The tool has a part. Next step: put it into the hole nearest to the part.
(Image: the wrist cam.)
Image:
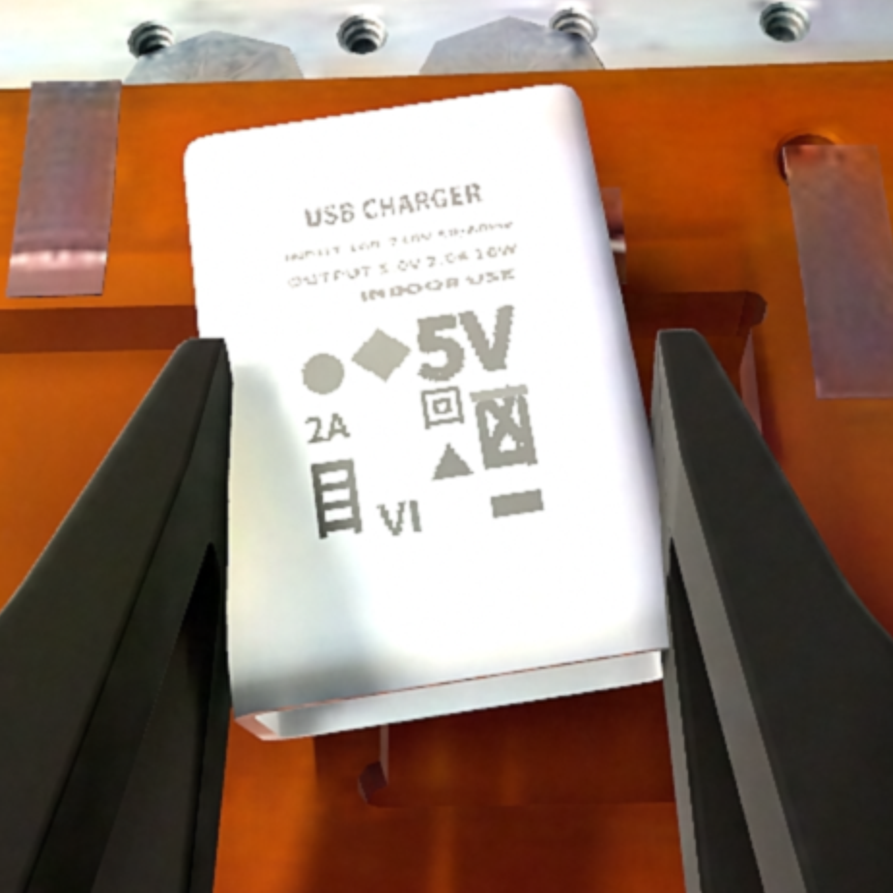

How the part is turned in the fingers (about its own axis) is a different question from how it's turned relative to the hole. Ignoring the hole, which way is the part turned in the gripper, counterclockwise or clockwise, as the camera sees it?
It's turned counterclockwise in the gripper.
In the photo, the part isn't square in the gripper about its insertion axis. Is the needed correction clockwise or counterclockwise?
Clockwise
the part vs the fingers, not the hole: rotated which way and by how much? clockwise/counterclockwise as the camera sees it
counterclockwise, 8°
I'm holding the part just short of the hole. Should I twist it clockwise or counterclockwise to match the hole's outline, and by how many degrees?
Clockwise, 8 degrees.
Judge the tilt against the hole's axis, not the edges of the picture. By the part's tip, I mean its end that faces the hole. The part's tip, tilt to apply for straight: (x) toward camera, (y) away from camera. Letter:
x
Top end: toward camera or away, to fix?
away
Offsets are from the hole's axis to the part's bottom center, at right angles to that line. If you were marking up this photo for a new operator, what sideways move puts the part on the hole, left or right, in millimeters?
Right, 13 mm
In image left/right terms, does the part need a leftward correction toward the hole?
No
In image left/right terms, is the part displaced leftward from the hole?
Yes
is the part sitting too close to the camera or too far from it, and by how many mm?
too far from the camera, 6 mm
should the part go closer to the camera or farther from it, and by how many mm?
closer to the camera, 6 mm
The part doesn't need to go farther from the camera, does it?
No, it doesn't.
